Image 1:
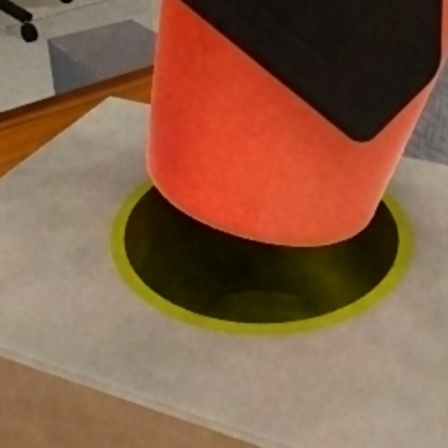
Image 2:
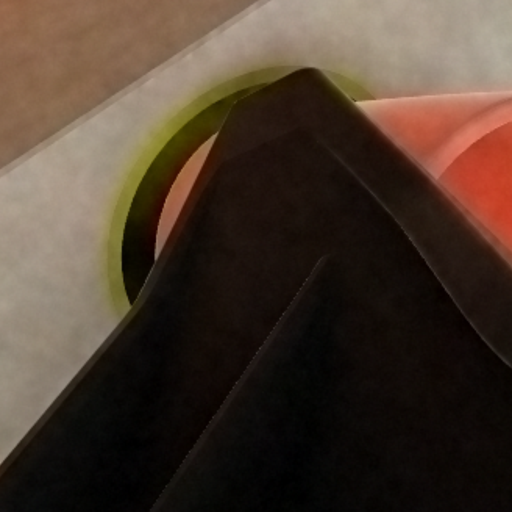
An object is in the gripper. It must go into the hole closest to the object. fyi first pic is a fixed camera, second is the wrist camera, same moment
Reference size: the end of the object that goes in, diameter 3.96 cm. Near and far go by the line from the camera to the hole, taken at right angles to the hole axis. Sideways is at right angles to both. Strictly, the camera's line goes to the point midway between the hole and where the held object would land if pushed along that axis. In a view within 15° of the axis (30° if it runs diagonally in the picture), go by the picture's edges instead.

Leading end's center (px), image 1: x=257, y=195
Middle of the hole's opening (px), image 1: x=261, y=224
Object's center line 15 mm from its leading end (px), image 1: x=282, y=99
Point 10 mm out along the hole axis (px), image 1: x=262, y=166
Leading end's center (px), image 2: x=269, y=240
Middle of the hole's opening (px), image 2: x=264, y=228
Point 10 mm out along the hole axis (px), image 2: x=304, y=263
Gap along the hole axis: 4 mm
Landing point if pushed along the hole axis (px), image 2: x=253, y=226
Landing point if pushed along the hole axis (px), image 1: x=257, y=217
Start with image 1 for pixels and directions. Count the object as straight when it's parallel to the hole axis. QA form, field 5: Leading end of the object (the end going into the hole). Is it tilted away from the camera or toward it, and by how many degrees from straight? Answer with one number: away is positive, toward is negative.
-10°
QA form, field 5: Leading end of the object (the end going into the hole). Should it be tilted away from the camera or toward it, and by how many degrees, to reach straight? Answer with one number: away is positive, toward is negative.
10°
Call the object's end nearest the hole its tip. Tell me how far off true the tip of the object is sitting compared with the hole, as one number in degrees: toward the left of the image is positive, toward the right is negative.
12°
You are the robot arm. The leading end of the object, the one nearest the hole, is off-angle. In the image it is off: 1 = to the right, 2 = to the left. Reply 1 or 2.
2
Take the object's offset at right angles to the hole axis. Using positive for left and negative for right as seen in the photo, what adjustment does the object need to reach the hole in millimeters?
-1 mm
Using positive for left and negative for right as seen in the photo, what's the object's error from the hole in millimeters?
+1 mm
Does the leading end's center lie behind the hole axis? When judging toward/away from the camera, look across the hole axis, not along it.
Yes
